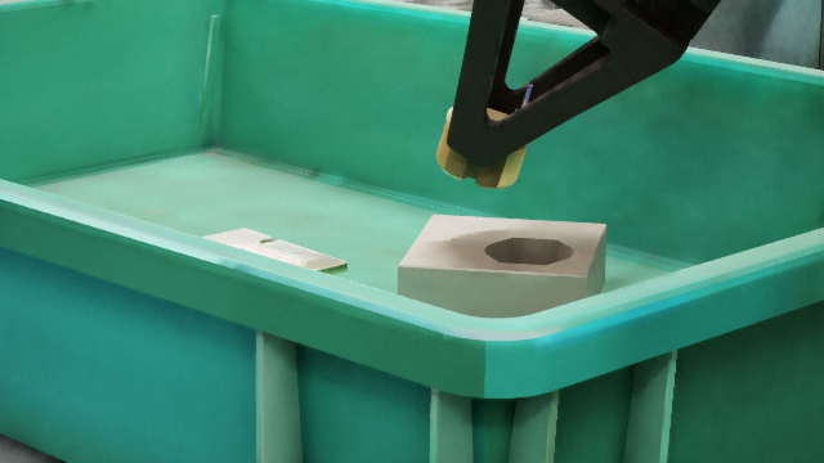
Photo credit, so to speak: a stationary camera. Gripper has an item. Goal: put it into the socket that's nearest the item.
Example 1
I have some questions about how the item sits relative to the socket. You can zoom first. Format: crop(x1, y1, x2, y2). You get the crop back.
crop(290, 0, 580, 290)
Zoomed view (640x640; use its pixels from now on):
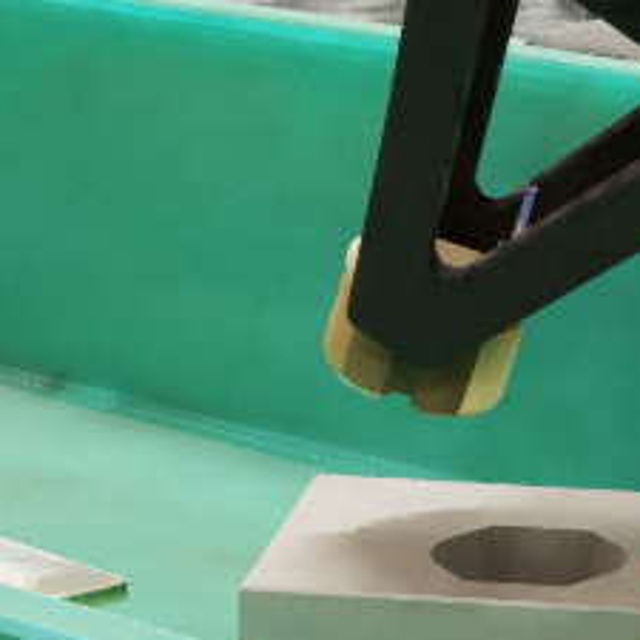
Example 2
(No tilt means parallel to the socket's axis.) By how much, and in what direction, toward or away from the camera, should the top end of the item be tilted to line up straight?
6° away from the camera
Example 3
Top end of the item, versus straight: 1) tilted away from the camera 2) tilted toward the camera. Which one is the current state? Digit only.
2
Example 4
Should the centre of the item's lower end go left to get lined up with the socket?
No
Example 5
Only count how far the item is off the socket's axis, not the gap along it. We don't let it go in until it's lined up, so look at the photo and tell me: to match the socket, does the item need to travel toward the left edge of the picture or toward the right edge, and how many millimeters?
Toward the right edge, 17.9 mm
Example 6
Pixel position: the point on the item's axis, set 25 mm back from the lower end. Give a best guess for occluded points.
(457, 225)
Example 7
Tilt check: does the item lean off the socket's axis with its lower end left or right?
Left
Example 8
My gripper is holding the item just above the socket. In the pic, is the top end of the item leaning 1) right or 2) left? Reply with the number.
1
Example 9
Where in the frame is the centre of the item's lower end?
(407, 385)
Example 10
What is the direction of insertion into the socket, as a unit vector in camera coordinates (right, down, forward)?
[-0.01, 0.96, 0.26]
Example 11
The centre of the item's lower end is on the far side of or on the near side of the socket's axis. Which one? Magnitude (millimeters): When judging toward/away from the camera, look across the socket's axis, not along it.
Far side, 4.1 mm
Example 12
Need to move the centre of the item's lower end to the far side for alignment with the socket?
No
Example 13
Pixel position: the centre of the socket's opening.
(529, 555)
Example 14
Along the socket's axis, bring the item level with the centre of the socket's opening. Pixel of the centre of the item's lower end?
(404, 545)
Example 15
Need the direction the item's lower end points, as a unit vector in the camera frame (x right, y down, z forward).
[-0.27, 0.89, 0.37]
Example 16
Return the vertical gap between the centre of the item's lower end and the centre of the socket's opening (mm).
23.7 mm
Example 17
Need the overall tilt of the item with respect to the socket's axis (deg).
17 degrees
